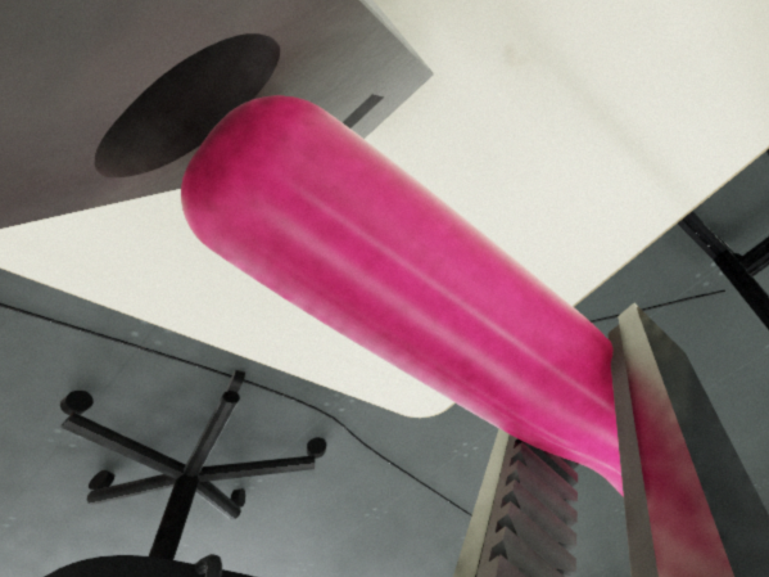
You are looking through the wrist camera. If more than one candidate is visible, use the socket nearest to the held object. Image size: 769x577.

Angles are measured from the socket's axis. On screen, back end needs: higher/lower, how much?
Lower, 11°
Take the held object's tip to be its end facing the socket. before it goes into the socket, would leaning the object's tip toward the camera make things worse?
yes
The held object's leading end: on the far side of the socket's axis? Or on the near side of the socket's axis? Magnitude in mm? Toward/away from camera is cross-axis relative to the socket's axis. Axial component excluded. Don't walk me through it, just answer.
3.4 mm to the far side
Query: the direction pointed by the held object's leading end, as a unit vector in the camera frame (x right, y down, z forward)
[-0.73, -0.57, -0.37]
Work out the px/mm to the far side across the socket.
3.5
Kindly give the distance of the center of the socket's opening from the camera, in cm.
6.5 cm
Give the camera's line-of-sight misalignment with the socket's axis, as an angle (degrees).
72
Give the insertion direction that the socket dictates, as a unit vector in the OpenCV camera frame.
[-0.64, -0.72, -0.26]
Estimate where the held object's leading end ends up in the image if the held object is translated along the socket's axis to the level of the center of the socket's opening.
[196, 123]
